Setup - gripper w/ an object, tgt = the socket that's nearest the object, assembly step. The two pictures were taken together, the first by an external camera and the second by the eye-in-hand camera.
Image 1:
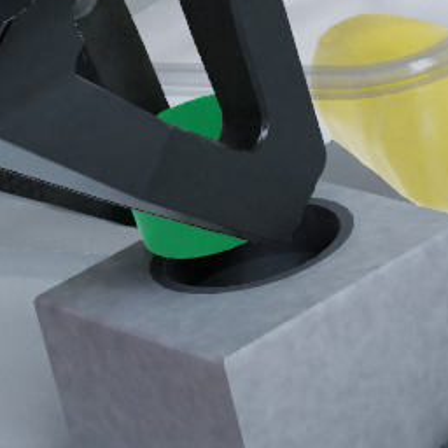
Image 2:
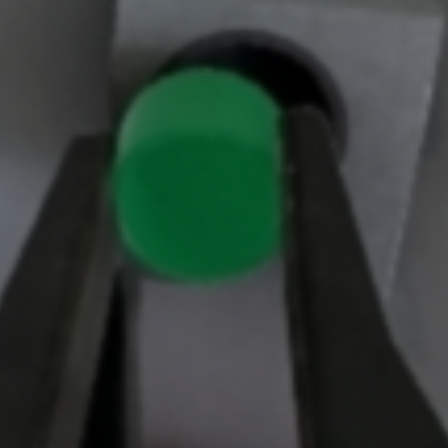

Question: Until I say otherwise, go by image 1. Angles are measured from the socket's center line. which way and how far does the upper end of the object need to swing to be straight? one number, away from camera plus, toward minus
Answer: +4°

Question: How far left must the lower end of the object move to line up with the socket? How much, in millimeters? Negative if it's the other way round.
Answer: -3

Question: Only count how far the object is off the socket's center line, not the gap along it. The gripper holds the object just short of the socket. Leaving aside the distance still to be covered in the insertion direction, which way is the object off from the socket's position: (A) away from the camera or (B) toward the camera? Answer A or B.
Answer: A

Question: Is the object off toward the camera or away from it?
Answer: away

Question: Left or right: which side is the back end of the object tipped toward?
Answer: Left

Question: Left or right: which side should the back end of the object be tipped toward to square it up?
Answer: Right
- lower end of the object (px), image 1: [221, 213]
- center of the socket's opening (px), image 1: [251, 244]
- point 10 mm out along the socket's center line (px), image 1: [234, 173]
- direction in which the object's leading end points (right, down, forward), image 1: [0.29, 0.87, 0.40]
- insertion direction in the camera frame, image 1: [0.21, 0.92, 0.34]
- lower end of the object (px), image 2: [205, 147]
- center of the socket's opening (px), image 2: [243, 134]
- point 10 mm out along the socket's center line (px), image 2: [242, 175]
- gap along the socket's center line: 4 mm
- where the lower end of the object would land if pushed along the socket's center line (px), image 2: [206, 133]
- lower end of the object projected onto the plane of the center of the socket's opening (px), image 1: [228, 238]

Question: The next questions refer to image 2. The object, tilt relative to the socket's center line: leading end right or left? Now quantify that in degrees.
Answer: 0°

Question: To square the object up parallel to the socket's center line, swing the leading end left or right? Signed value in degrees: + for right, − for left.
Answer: 0

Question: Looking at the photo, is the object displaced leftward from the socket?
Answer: Yes

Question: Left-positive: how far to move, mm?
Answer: -5 mm
